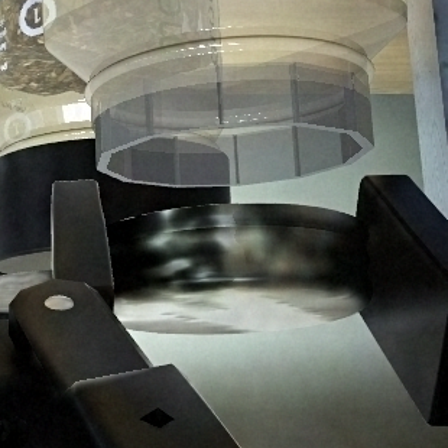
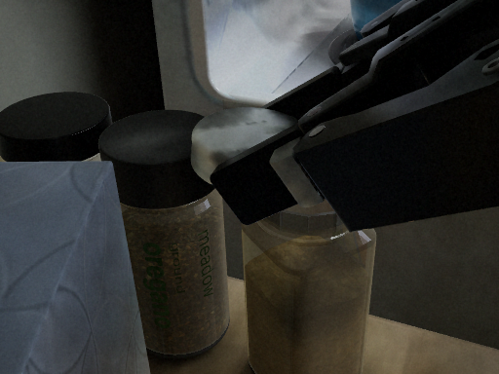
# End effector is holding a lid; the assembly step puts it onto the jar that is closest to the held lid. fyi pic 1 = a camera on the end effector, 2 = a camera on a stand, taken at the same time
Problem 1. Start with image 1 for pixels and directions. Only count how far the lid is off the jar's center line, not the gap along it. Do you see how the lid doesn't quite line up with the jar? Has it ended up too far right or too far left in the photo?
It's ended up too far left.
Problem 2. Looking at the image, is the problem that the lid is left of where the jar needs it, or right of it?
It's left of it.
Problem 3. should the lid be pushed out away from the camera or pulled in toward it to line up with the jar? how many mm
pulled in toward the camera, 20.9 mm
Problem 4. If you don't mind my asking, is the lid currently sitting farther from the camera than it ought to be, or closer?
farther
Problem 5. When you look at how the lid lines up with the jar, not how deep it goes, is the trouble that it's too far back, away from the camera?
Yes
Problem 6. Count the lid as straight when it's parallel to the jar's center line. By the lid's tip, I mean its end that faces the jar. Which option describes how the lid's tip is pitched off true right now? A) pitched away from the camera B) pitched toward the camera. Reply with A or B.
A
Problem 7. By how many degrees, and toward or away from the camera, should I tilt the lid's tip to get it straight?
5 degrees, toward the camera.
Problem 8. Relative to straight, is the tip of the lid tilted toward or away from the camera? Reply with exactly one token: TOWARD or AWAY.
AWAY
